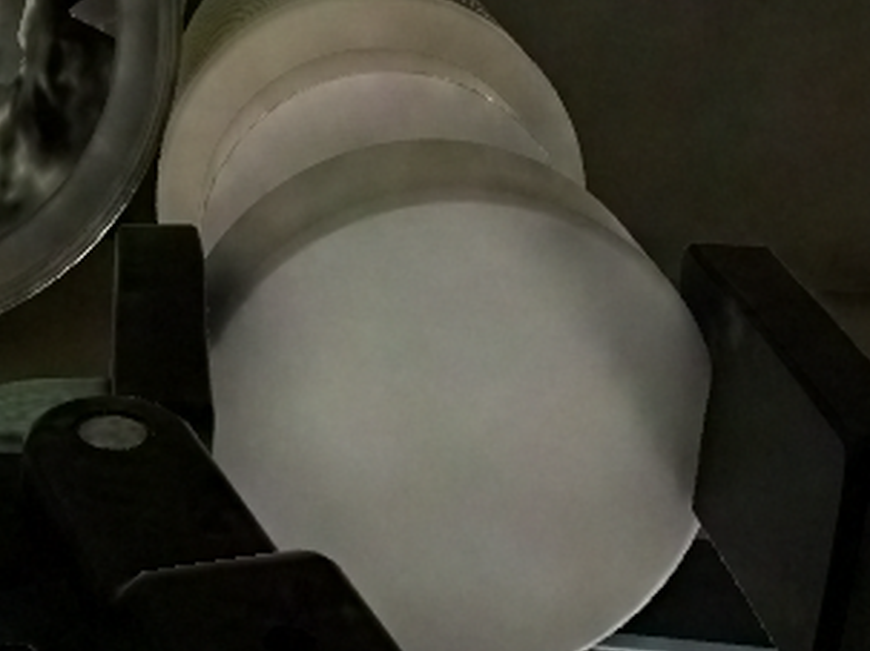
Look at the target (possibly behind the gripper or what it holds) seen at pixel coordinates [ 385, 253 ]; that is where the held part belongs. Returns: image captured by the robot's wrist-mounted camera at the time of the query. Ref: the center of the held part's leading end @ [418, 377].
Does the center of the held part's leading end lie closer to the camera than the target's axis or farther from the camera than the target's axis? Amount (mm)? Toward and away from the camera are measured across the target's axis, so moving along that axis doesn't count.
3.6 mm farther
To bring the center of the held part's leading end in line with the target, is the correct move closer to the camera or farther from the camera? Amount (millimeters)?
3.6 mm closer
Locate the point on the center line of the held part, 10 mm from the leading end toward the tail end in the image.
[436, 423]
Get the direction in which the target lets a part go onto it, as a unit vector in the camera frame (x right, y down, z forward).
[0.07, -0.16, 0.98]
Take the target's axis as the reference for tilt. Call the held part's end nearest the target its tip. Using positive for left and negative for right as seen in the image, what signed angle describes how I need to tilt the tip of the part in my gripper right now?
-2°
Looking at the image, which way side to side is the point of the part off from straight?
Left
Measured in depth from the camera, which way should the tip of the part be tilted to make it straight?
Away from the camera
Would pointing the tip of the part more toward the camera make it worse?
Yes
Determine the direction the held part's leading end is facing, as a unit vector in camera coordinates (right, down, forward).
[0.01, -0.22, 0.97]
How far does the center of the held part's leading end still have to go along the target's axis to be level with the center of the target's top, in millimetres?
29.4 mm
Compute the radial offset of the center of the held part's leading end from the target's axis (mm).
3.6
